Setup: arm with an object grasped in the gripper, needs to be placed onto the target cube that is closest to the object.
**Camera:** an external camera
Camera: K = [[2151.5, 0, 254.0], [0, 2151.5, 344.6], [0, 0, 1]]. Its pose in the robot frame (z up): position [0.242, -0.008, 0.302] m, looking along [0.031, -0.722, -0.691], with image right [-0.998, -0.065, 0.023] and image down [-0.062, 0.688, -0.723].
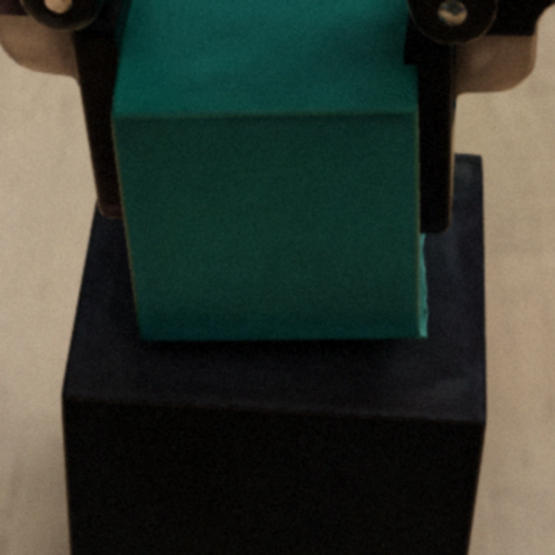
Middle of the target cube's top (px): (284, 266)
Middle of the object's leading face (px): (288, 248)
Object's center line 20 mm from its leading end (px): (282, 152)
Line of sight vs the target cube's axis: 48°
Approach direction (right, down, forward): [-0.02, 0.72, 0.69]
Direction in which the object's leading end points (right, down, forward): [0.06, 0.72, 0.69]
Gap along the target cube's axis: 3.5 mm
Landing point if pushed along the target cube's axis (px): (287, 264)
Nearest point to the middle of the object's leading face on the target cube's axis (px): (285, 250)
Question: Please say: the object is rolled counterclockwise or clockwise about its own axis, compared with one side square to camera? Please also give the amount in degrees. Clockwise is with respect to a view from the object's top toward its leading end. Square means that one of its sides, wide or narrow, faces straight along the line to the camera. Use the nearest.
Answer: 4° clockwise
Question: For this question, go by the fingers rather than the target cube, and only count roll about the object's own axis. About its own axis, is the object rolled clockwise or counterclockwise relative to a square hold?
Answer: Counterclockwise
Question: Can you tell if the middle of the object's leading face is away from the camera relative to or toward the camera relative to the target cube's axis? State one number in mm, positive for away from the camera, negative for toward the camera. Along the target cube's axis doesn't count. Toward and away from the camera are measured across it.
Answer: 0.6
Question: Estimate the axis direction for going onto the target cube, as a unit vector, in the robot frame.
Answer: [0.00, 0.00, -1.00]
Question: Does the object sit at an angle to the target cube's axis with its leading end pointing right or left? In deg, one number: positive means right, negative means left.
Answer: 5
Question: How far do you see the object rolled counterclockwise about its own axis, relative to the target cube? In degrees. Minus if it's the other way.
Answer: 1
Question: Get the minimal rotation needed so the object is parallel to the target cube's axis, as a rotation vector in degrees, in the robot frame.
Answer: [1, -5, 0]
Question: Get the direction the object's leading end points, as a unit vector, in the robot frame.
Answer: [-0.08, -0.01, -1.00]
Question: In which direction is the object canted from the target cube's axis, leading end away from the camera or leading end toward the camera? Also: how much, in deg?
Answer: 0°
